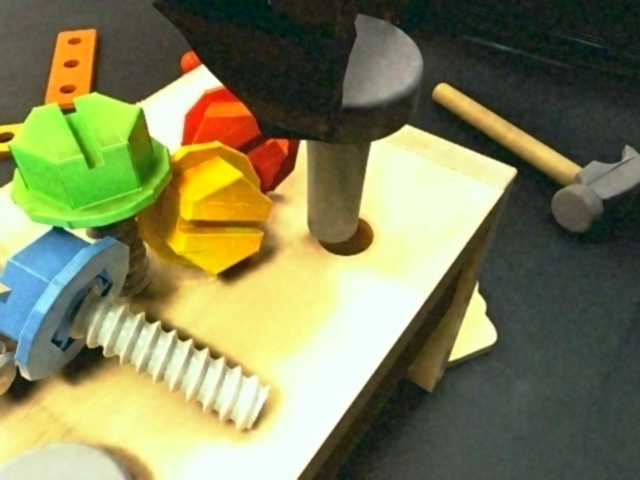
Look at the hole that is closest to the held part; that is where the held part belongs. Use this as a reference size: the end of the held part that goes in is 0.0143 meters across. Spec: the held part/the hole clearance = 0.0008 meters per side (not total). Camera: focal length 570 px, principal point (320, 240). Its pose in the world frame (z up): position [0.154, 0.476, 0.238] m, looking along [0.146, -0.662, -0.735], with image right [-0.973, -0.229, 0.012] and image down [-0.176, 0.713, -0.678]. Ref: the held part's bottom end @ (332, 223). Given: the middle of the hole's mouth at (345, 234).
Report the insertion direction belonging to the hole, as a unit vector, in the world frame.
[0.00, 0.00, -1.00]

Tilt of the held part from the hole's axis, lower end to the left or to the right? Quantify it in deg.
Left, 1°

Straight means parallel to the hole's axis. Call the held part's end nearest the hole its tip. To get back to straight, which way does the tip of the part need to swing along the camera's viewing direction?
Toward the camera

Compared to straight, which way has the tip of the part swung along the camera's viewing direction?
Away from the camera

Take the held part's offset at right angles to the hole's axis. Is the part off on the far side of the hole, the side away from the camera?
Yes

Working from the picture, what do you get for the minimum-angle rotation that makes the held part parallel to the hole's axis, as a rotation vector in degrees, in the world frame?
[5, 2, 0]

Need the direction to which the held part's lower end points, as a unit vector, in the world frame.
[0.04, -0.09, -1.00]
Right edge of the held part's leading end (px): (357, 225)
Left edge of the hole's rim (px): (316, 232)
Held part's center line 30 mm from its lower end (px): (338, 144)
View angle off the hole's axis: 43°
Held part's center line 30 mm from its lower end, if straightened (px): (335, 136)
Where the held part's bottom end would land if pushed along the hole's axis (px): (331, 231)
